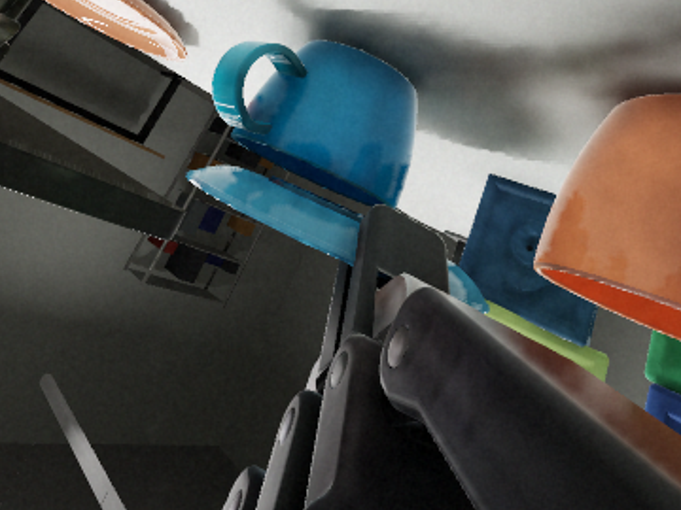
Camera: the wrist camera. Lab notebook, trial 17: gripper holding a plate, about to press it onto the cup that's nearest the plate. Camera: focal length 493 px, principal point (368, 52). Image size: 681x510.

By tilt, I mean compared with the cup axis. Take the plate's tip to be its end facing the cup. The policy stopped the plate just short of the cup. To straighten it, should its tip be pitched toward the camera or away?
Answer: Its tip should be pitched away from the camera.

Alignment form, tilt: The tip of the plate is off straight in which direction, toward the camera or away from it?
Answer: The tip is off straight by 4° toward the camera.

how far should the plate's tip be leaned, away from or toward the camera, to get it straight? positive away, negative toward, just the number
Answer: +4°

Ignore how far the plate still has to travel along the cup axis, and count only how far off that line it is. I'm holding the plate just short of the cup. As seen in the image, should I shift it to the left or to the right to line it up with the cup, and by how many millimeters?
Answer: To the left, 14.8 mm

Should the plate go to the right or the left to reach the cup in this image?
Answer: The left

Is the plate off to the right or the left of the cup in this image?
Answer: The right
